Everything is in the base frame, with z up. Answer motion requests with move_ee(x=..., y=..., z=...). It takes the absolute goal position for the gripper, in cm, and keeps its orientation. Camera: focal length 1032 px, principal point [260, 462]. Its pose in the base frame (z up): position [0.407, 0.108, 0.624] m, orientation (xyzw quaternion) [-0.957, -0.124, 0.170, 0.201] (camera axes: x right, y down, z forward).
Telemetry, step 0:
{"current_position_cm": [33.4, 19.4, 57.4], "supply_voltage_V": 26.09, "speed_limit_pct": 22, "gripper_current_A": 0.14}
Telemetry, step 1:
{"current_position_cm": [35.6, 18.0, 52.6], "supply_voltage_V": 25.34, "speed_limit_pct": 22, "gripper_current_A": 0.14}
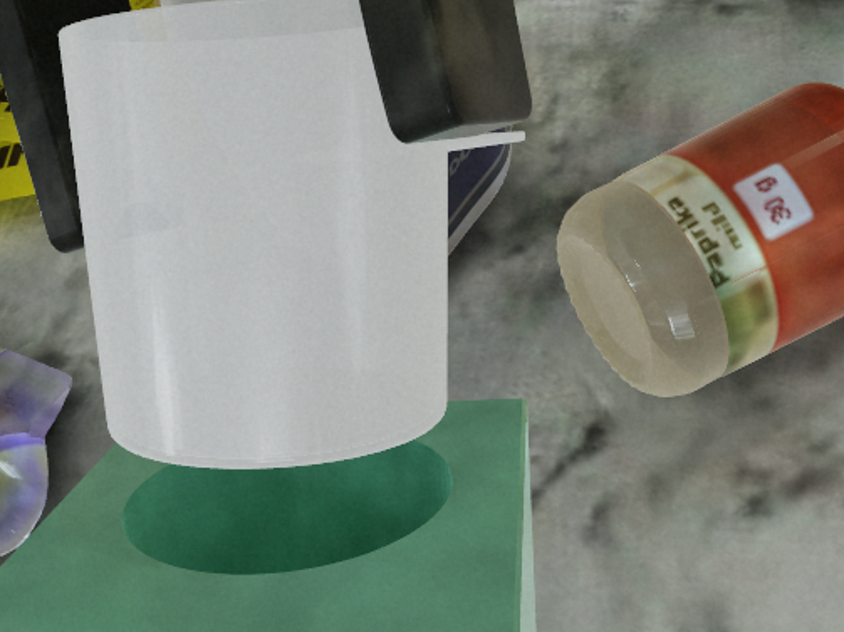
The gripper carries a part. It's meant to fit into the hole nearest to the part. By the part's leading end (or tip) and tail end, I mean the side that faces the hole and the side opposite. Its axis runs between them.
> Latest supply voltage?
25.34 V
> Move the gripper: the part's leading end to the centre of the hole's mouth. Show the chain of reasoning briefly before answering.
Now at [35.6, 18.0, 52.6]
Move by [0.0, -0.6, -1.0]
x: 35.6 + 0.0 = 35.6
y: 18.0 - 0.6 = 17.4
z: 52.6 - 1.0 = 51.6
Final answer: move_ee(x=35.6, y=17.4, z=51.6)
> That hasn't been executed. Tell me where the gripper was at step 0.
[33.4, 19.4, 57.4]
